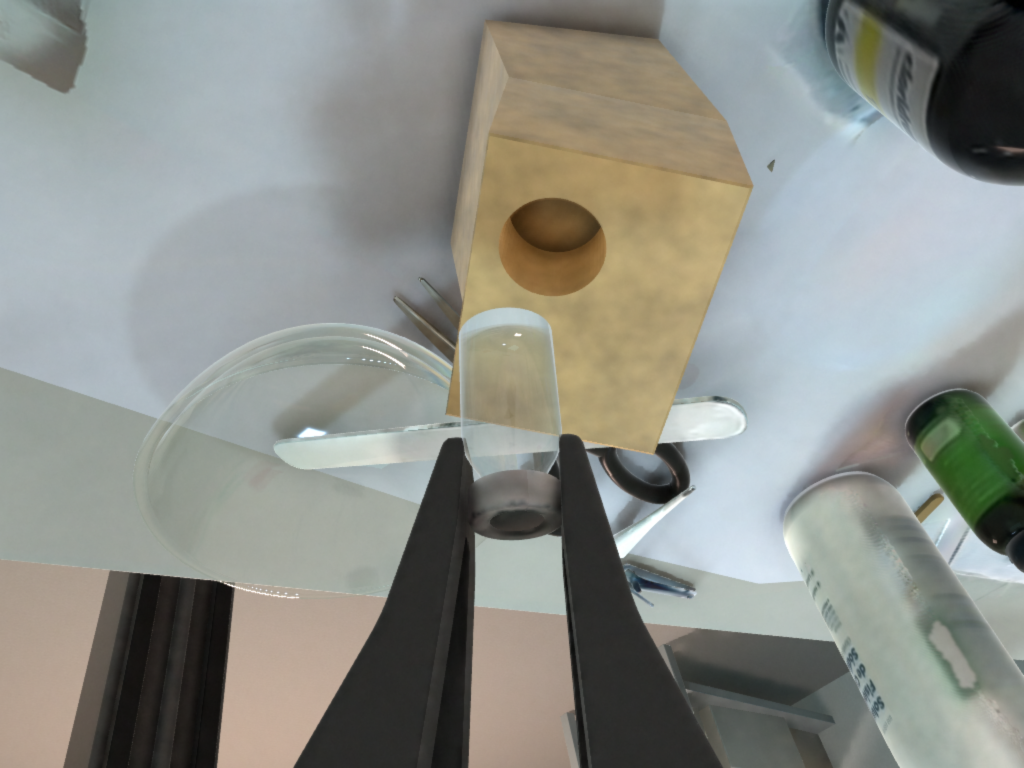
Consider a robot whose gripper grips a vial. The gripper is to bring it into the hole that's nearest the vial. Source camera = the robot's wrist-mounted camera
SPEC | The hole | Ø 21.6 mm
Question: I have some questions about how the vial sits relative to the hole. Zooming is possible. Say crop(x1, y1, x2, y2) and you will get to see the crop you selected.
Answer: crop(260, 140, 800, 680)
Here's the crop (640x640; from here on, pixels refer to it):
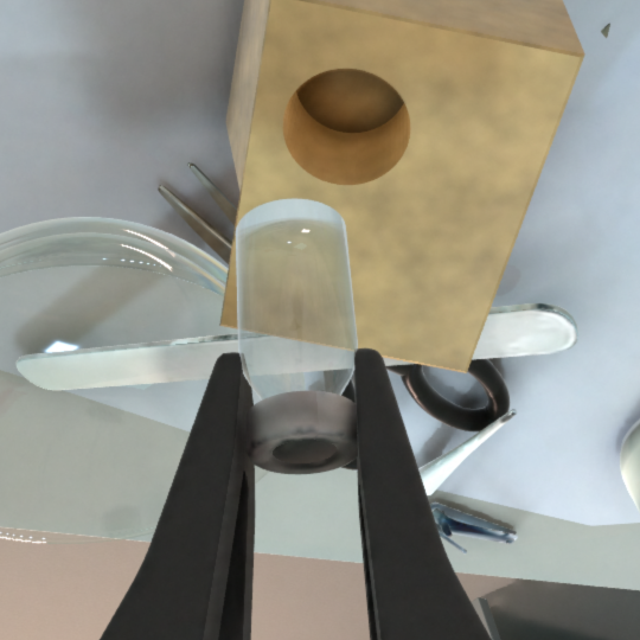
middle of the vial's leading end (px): (290, 233)
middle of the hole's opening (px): (346, 129)
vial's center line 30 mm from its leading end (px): (302, 423)
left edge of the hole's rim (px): (283, 119)
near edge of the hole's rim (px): (356, 69)
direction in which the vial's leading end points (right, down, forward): [-0.05, -0.84, 0.54]
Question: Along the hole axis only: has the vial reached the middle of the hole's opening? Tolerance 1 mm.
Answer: no
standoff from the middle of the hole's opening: 30.0 mm
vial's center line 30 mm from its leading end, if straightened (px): (265, 367)
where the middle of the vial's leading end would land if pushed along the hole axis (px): (308, 139)
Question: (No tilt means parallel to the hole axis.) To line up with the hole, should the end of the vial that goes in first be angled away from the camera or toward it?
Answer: away
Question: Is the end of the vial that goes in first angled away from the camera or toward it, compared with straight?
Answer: toward
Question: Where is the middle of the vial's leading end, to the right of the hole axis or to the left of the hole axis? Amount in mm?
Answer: left, 6.1 mm
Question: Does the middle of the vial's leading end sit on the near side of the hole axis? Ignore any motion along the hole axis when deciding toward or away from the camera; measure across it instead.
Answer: no
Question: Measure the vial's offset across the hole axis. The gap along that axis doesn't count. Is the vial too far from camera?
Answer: Yes
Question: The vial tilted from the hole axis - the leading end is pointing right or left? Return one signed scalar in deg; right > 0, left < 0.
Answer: -11
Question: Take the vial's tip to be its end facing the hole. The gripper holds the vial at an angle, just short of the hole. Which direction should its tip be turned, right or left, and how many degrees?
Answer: Right, 11 degrees
